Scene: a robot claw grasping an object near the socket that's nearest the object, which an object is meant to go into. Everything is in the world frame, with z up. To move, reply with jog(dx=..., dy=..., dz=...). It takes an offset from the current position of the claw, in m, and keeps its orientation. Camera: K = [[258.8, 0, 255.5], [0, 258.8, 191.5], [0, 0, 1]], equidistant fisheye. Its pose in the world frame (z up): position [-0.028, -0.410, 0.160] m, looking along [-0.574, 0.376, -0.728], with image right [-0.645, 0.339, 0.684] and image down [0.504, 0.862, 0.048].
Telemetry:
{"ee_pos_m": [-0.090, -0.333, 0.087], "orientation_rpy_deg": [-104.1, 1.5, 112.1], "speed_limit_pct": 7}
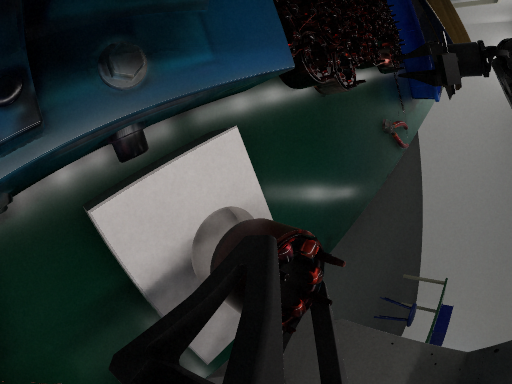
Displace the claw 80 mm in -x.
jog(dx=-0.080, dy=0.000, dz=0.000)
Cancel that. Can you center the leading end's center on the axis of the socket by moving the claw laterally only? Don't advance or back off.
jog(dx=-0.002, dy=-0.002, dz=0.000)
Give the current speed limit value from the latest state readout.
7%
